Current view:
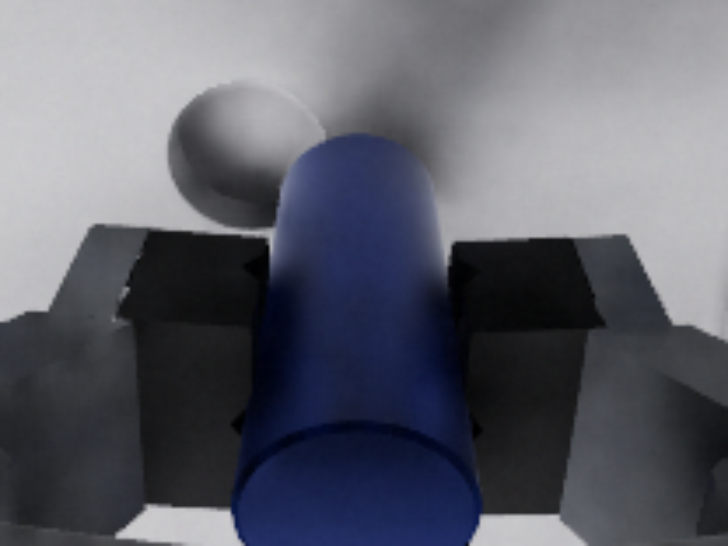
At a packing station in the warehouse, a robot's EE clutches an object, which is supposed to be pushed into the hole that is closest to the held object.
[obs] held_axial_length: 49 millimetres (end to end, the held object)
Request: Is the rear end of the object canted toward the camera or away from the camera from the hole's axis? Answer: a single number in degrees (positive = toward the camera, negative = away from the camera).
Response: -2
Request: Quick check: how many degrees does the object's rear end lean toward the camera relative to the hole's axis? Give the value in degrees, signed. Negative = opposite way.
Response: -2
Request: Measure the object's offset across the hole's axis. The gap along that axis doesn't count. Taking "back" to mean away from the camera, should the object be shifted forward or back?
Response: forward
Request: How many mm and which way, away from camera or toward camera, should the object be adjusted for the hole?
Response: 1.4 mm toward the camera.
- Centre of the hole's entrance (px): [247, 157]
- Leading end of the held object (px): [357, 202]
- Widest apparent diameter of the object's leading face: 156 px
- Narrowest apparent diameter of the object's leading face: 136 px
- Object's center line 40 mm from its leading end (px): [357, 437]
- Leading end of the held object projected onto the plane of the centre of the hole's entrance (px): [358, 185]
